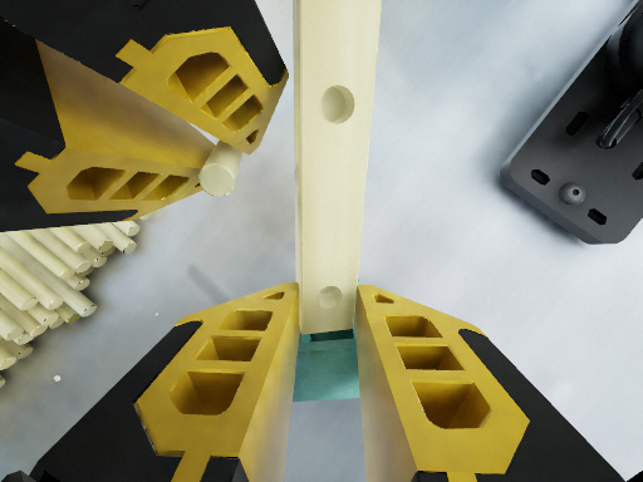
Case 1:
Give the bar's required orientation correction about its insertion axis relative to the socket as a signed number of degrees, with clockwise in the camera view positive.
13°
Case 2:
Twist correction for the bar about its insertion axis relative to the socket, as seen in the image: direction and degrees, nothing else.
clockwise 13°
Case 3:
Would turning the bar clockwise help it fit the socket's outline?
Yes.
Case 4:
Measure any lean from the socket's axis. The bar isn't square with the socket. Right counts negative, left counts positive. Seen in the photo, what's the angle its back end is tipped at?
-9°
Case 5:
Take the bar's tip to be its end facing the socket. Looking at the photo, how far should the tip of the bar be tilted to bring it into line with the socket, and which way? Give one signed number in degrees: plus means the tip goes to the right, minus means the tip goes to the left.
9°
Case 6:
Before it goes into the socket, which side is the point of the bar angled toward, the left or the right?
It's angled toward the left.
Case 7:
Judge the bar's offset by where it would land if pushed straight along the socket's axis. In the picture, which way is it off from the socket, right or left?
left
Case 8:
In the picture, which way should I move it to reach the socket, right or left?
right
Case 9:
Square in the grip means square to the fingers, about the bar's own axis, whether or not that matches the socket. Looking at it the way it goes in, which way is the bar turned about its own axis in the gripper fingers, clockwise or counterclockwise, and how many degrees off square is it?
13° counterclockwise
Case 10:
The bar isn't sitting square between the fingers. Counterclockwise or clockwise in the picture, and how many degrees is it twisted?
Counterclockwise, 13°
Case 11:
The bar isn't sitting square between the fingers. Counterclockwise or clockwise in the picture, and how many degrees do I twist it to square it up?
Clockwise, 13°
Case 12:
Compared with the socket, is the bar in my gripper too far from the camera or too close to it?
It's too close to the camera.
